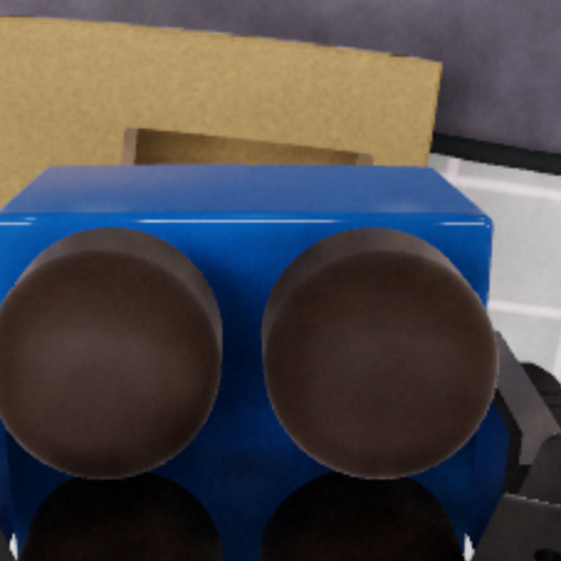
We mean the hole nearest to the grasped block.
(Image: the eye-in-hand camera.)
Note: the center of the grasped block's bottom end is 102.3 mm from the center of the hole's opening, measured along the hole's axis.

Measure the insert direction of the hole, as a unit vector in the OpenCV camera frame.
[0.01, -0.32, 0.95]
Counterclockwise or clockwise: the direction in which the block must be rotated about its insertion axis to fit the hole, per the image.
clockwise
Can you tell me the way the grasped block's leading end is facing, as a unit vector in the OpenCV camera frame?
[-0.01, -0.34, 0.94]
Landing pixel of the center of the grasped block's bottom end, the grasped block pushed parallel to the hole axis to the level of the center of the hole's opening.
(242, 227)
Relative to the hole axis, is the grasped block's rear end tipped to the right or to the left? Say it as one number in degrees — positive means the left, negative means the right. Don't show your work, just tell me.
-1
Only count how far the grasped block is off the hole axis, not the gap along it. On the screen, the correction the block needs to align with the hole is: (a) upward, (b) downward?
(b) downward
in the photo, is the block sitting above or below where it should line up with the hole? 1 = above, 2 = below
1
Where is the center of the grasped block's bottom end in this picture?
(239, 352)
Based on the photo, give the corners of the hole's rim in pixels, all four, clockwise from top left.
(124, 126), (374, 154), (340, 389), (105, 363)
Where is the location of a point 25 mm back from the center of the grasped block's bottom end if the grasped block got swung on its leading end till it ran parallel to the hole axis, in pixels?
(238, 408)
